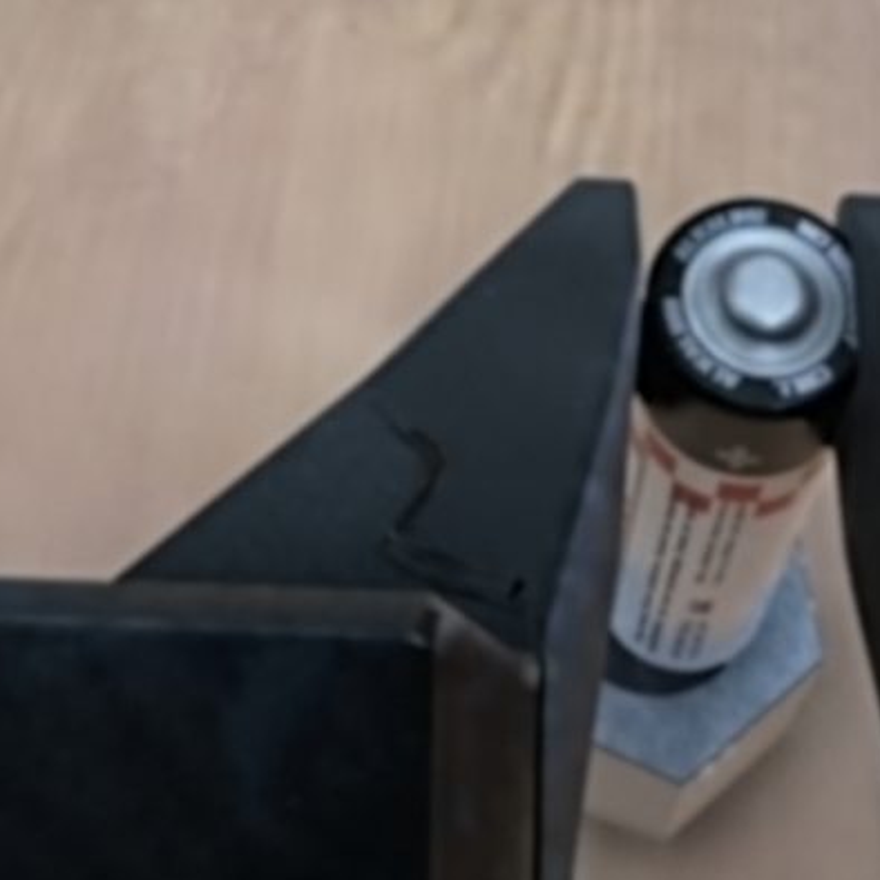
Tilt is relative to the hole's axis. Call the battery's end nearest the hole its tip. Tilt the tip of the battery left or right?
Right

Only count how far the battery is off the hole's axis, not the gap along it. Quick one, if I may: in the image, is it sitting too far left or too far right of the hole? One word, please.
right

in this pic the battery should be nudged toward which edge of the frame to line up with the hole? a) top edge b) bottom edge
a

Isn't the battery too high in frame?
No

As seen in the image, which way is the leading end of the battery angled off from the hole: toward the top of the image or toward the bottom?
bottom

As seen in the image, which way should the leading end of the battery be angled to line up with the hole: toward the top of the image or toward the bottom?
top
